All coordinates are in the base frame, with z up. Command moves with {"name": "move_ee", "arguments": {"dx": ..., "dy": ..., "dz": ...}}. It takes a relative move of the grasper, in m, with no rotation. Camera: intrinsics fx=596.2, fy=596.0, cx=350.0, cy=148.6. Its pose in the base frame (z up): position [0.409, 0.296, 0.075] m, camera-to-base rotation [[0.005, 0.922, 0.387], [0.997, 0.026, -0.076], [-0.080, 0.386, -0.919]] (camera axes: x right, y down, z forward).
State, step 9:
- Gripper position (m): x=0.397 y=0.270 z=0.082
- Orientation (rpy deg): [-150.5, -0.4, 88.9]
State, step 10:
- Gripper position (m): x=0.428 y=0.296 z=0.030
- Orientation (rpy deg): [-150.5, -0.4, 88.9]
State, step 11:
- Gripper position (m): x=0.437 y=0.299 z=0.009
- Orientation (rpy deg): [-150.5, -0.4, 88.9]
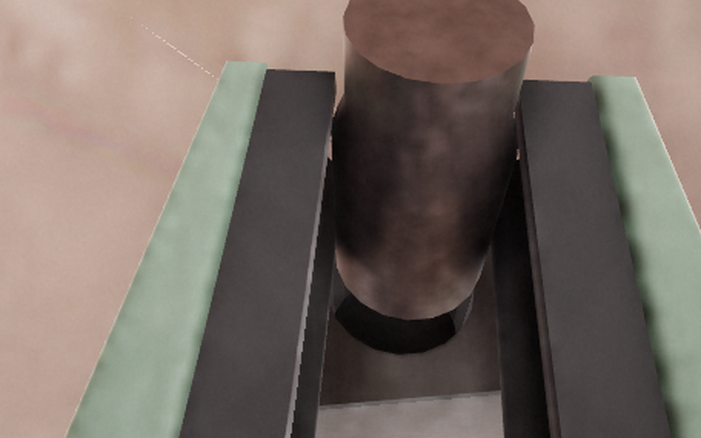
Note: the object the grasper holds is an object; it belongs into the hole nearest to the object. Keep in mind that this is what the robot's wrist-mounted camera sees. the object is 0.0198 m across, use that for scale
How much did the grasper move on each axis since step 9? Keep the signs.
x=0.040 y=0.029 z=-0.073

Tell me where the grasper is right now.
x=0.437 y=0.299 z=0.009

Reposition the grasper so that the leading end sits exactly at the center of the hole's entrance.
{"name": "move_ee", "arguments": {"dx": 0.012, "dy": -0.001, "dz": -0.009}}

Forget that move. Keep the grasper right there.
{"name": "move_ee", "arguments": {"dx": 0.000, "dy": 0.000, "dz": 0.000}}
